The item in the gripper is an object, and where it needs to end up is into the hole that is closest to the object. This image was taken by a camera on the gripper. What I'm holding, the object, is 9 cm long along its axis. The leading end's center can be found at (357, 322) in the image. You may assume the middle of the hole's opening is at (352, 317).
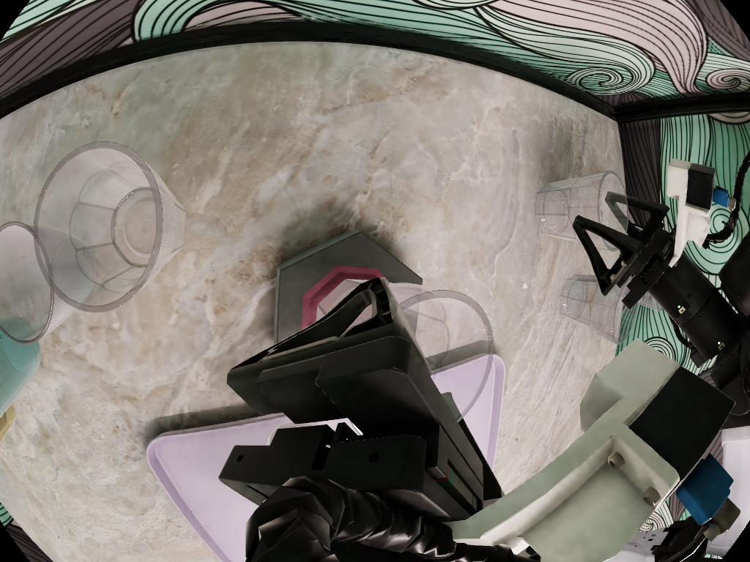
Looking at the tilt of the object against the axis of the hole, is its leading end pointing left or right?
Left
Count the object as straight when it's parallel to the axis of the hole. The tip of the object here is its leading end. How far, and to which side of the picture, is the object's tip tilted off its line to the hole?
3.9° to the left
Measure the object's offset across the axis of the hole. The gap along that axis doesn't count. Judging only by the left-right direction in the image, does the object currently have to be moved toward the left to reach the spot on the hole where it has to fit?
Yes
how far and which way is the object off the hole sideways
2.1 mm right
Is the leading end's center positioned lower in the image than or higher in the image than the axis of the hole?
Lower
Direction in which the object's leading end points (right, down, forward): [-0.42, -0.18, 0.89]
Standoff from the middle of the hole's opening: 4.6 mm
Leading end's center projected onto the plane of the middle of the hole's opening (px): (355, 320)
